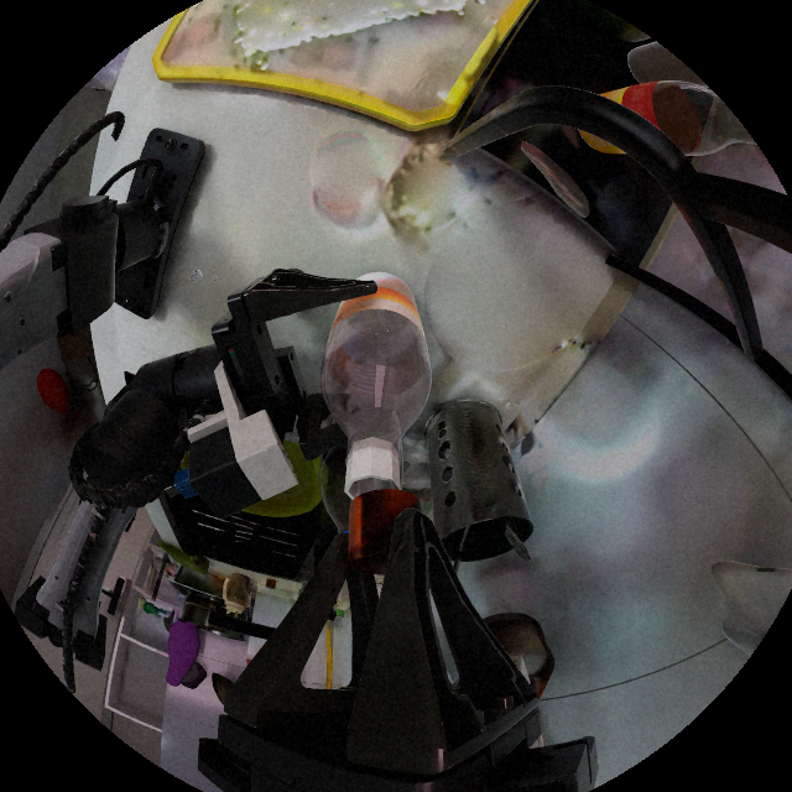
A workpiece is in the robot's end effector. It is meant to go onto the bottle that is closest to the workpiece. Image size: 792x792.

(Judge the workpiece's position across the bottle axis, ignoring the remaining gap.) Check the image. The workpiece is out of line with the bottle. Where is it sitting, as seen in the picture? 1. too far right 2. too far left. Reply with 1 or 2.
1
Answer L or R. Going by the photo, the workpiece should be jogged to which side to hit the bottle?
L
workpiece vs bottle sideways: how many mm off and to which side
5.2 mm, right
